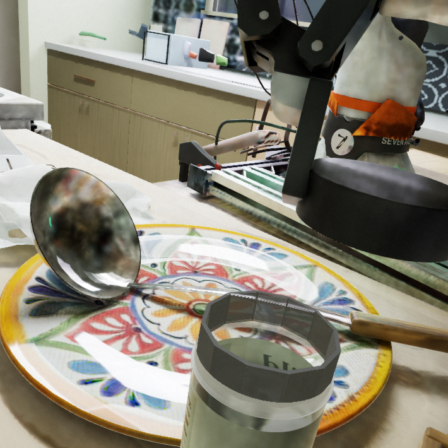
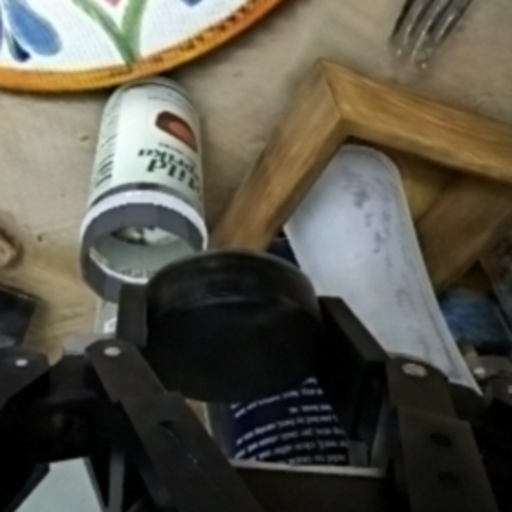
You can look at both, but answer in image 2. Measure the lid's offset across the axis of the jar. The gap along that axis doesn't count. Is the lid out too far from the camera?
No
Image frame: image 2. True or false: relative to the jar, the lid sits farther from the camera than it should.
False
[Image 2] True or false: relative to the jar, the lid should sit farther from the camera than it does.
True
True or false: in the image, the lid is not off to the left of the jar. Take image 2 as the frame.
True
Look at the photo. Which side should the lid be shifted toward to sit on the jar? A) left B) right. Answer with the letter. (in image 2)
A
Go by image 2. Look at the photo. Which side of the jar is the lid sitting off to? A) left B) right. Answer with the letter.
B
